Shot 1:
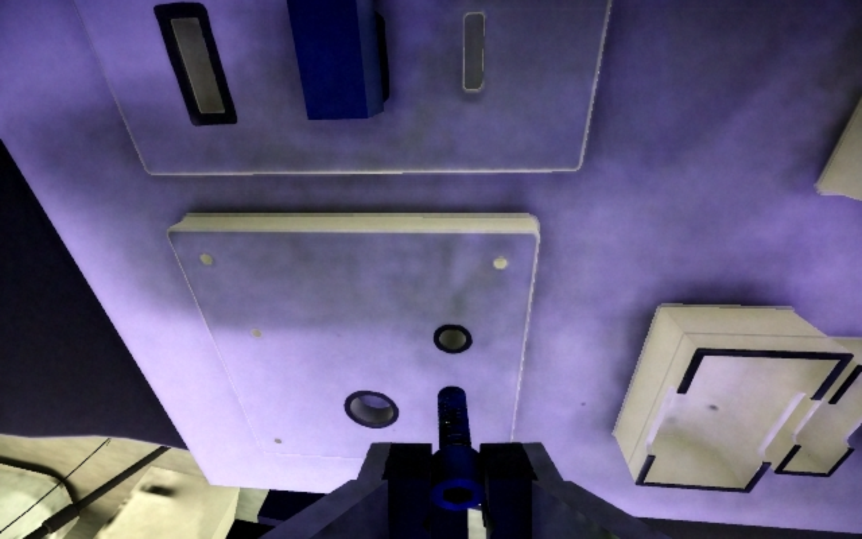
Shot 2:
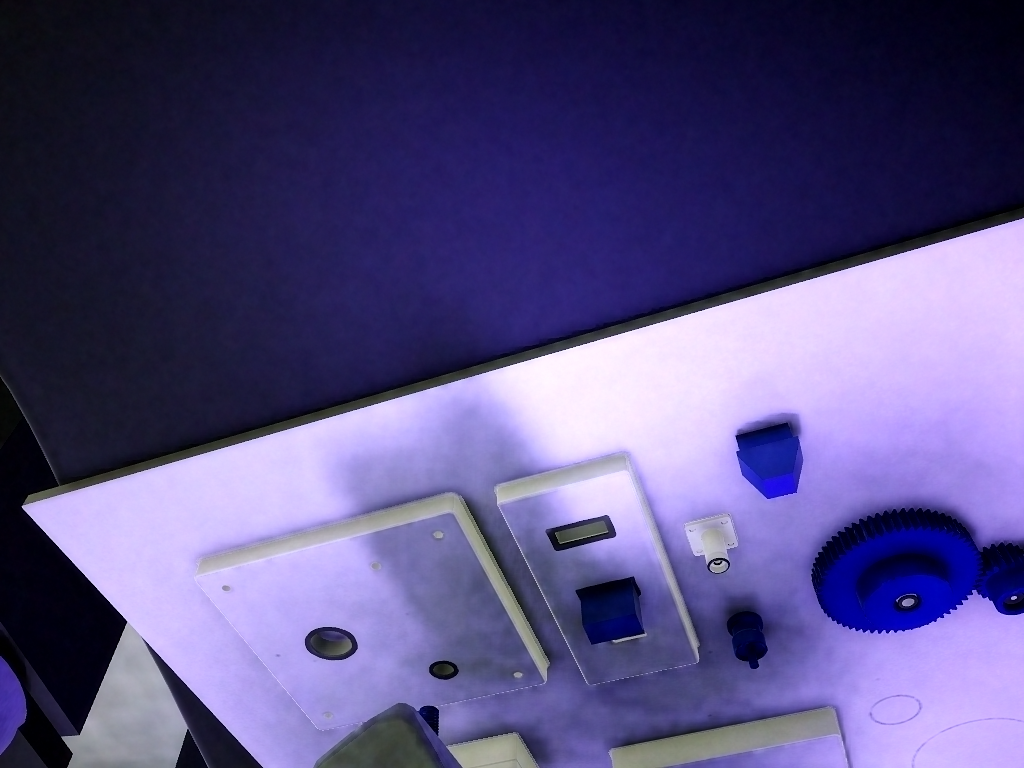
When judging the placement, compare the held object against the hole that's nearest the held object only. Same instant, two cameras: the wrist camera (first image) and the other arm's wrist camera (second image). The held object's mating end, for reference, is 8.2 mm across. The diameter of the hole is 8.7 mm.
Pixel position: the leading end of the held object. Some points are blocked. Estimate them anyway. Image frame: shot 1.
(451, 394)
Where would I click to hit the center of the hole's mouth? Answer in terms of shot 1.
(452, 339)
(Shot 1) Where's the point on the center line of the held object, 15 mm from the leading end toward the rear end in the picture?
(454, 441)
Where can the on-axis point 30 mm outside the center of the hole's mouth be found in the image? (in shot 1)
(449, 417)
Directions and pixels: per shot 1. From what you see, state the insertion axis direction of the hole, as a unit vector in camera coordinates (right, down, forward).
[0.08, -0.49, 0.87]
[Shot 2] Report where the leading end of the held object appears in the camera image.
(429, 710)
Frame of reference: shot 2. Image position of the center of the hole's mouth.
(443, 670)
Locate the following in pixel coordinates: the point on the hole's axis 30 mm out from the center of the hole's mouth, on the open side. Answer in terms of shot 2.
(439, 733)
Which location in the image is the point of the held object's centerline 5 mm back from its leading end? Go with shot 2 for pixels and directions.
(428, 721)
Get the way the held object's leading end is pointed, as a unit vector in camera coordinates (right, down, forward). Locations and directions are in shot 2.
[-0.03, -0.65, 0.76]
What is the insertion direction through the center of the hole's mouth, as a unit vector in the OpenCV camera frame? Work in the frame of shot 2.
[0.00, -0.60, 0.80]
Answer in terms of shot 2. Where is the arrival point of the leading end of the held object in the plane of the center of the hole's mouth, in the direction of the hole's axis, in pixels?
(432, 673)
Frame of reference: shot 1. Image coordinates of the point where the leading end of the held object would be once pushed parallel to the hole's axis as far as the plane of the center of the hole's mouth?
(453, 351)
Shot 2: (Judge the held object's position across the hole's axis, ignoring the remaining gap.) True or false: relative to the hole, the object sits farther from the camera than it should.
True
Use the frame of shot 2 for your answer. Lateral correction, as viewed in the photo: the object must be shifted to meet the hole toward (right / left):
Right
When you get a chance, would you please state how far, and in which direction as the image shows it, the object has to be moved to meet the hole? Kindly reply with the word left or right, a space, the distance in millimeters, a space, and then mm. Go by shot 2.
right 4.7 mm
